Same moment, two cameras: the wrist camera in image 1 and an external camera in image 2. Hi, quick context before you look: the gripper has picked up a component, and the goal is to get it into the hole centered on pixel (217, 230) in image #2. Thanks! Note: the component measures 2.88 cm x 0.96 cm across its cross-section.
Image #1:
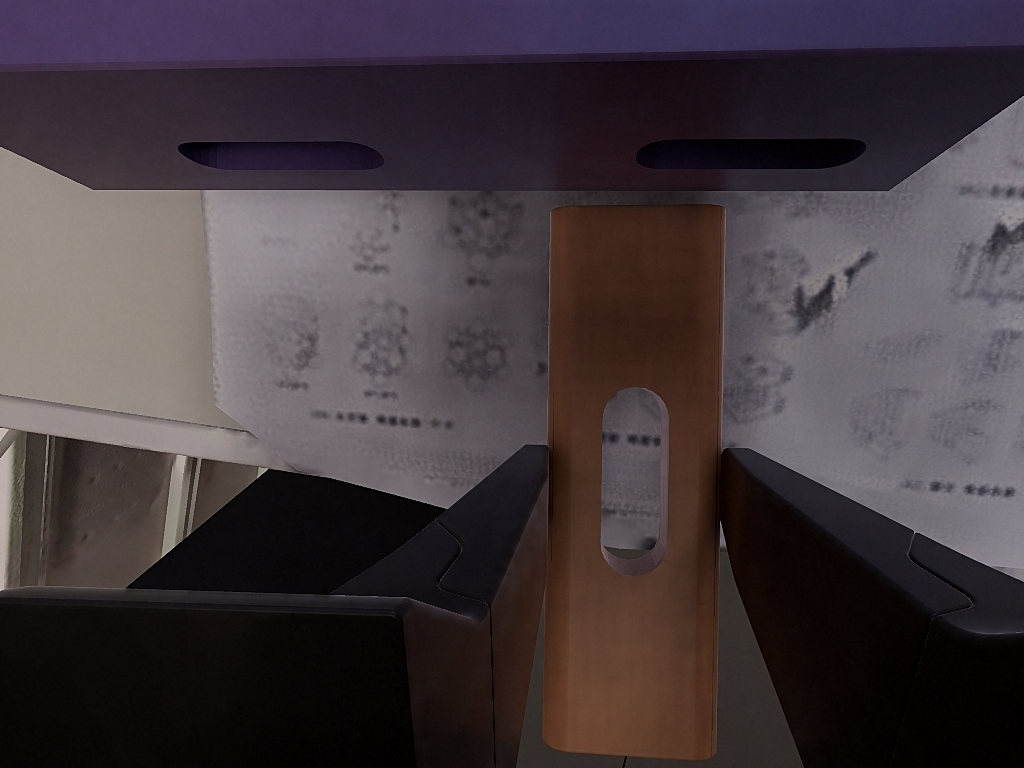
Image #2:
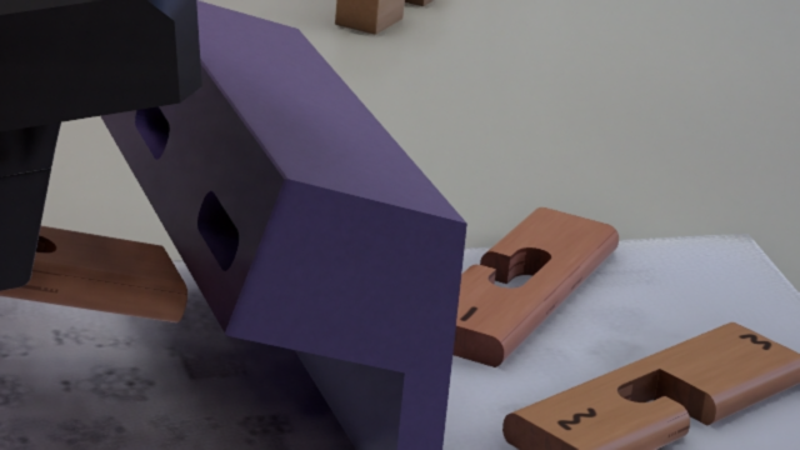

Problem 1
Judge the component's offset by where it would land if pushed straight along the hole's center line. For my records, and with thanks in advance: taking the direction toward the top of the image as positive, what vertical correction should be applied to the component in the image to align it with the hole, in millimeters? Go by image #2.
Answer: +14.6 mm
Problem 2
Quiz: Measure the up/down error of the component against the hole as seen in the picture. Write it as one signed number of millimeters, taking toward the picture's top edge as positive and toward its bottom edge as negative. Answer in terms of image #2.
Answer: -14.6 mm
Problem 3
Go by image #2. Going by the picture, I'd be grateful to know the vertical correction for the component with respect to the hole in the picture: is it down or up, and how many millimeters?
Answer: Up, 14.6 mm
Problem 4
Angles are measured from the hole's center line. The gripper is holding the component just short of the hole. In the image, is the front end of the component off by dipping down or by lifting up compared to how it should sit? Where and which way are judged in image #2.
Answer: up
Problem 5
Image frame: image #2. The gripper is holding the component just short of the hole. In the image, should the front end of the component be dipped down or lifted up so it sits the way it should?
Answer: down
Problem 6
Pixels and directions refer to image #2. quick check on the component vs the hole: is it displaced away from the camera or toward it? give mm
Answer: away from the camera, 19.2 mm
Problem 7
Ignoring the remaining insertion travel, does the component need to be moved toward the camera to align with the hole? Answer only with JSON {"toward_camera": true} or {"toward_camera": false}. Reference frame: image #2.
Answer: {"toward_camera": true}
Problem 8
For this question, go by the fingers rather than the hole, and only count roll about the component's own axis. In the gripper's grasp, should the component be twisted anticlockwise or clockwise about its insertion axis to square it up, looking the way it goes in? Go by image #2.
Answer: Clockwise
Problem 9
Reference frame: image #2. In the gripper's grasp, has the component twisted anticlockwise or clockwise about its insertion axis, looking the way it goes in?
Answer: Anticlockwise
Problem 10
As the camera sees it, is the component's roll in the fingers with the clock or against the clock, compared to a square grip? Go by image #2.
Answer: against the clock
